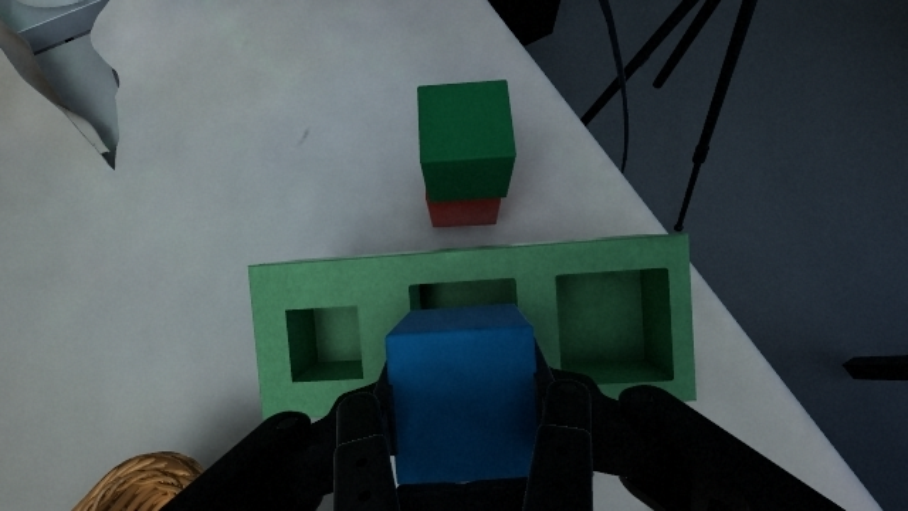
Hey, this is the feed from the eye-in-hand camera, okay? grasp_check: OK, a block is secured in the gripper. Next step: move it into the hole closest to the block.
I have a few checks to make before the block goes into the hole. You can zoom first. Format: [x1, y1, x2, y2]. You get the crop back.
[330, 200, 580, 450]
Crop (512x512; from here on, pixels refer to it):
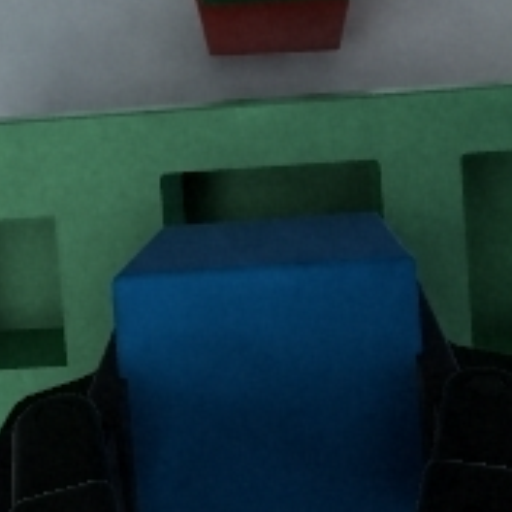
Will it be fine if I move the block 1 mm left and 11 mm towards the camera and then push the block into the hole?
Yes. It's already straight, so go ahead.
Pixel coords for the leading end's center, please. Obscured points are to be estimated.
(277, 330)
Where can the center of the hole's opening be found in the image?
(276, 279)
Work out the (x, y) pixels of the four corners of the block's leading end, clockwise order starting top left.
(159, 225), (378, 209), (395, 435), (177, 448)
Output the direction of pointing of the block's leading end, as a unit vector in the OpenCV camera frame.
[0.04, -0.02, 1.00]
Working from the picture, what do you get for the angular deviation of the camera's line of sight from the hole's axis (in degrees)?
15°
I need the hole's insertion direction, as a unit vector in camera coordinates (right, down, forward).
[0.06, -0.05, 1.00]
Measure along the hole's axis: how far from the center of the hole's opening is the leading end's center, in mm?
Hard to tell when looking along the axis: about 0 to 7 mm. A look from the side would help.
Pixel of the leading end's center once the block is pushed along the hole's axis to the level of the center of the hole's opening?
(277, 326)
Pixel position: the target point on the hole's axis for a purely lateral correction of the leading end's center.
(276, 282)
